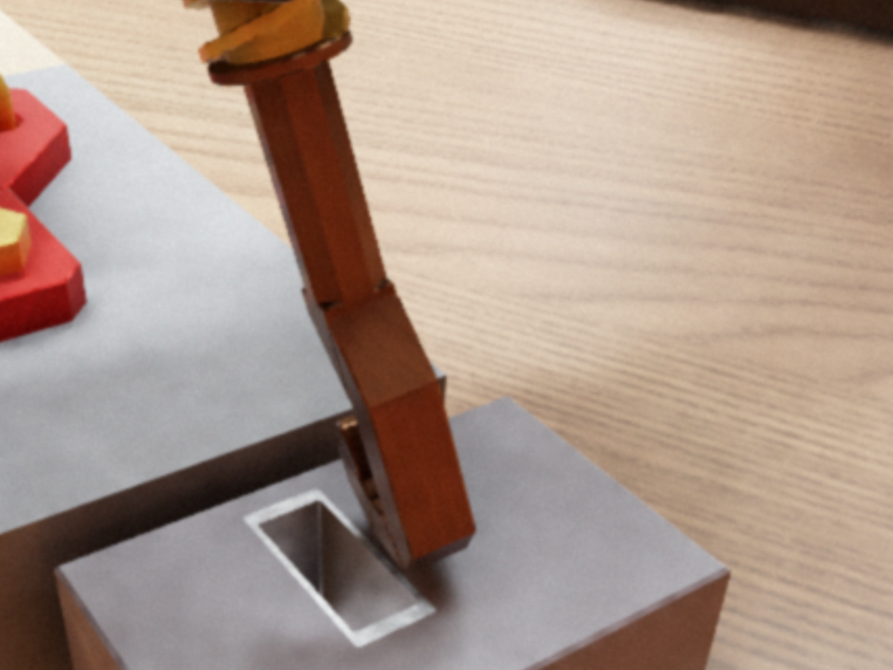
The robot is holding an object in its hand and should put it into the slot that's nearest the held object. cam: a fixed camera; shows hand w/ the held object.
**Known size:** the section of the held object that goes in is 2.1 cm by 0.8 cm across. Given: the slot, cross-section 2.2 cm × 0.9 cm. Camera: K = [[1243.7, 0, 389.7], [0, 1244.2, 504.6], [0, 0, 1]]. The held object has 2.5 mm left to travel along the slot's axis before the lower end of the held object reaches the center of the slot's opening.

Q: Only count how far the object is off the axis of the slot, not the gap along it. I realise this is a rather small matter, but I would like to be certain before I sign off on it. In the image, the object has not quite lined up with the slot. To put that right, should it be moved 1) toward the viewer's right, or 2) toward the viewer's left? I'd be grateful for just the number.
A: 2

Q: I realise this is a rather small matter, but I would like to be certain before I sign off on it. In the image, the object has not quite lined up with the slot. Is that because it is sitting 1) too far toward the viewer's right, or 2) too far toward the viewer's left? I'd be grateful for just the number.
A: 1

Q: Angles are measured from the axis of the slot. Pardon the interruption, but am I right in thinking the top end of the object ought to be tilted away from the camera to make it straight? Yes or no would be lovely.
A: No

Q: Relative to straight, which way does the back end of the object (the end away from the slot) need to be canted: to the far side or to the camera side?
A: Camera side

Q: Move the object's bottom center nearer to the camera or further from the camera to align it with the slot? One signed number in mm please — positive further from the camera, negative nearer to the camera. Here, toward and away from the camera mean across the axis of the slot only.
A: -1.4

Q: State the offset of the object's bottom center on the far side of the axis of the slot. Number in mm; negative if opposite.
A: 1.4

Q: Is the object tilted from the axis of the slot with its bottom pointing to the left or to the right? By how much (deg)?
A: right, 15°

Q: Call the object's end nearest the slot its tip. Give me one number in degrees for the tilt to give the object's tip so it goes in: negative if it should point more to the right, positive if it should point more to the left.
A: +15°

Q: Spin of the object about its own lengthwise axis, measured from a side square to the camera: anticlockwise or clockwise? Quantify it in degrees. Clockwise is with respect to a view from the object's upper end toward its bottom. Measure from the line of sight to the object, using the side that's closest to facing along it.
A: anticlockwise, 14°

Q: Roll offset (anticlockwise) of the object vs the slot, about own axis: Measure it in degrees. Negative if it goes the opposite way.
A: -11

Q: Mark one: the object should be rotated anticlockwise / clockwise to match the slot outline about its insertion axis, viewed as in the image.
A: anticlockwise
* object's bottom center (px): (419, 540)
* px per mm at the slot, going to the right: 8.5
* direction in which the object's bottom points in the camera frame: [0.24, 0.82, 0.52]
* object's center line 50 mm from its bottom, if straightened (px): (440, 131)
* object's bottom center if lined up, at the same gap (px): (335, 546)
